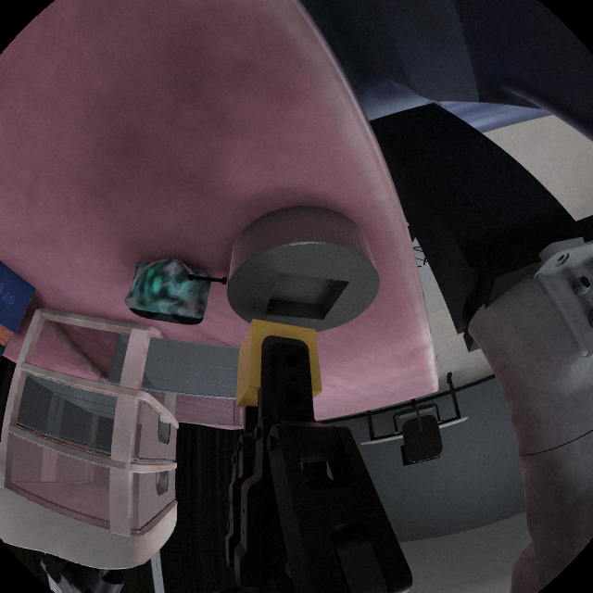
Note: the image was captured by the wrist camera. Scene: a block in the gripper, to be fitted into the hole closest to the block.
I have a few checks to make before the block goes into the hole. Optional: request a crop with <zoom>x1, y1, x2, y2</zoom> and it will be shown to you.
<zoom>130, 230, 390, 490</zoom>
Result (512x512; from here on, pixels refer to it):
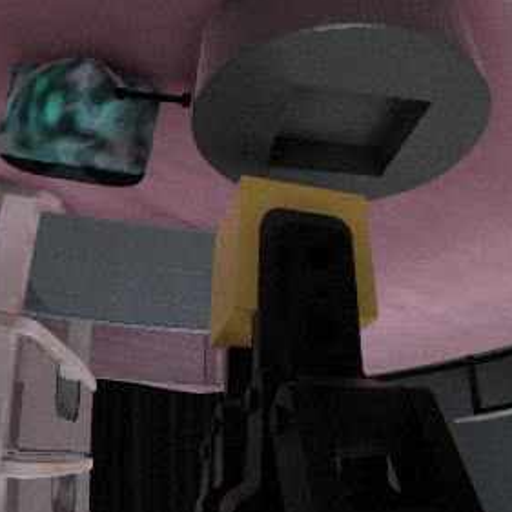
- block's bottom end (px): x=285, y=218
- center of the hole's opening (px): x=343, y=136
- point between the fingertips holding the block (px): x=284, y=272
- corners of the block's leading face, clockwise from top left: x=241, y=174, x=365, y=195, x=319, y=252, x=214, y=238
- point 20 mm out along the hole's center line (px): x=349, y=198
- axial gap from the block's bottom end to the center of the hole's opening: 22.2 mm
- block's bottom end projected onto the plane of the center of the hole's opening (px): x=283, y=150
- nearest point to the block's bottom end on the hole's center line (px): x=350, y=205

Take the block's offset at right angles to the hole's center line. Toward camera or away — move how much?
5.6 mm toward the camera.

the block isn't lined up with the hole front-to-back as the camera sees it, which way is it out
back, away from the camera

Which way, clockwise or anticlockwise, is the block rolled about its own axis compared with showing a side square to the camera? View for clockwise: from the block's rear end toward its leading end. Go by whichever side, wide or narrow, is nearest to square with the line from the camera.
clockwise

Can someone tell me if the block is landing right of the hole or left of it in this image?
It's landing left of it.

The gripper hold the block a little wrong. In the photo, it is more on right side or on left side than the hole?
Left side

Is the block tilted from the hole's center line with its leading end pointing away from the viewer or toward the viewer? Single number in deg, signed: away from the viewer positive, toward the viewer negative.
4

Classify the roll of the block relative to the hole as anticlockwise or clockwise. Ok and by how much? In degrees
6° clockwise

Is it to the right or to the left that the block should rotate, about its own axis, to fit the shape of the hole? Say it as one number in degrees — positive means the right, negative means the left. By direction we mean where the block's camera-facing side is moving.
-6
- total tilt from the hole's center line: 4°
